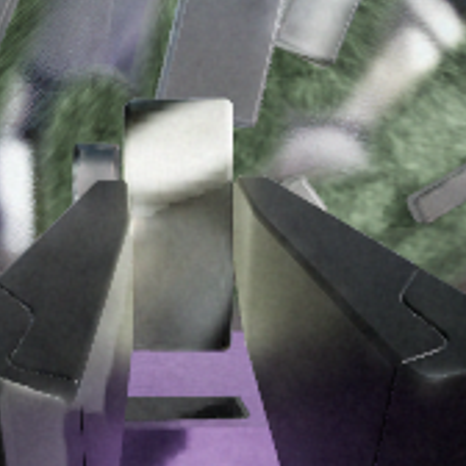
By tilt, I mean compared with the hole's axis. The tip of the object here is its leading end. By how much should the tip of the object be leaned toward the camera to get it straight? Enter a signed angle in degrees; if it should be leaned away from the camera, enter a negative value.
5°

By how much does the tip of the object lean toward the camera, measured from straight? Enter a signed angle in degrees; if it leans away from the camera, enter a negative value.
-5°

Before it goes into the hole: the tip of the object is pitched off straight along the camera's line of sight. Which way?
Away from the lens
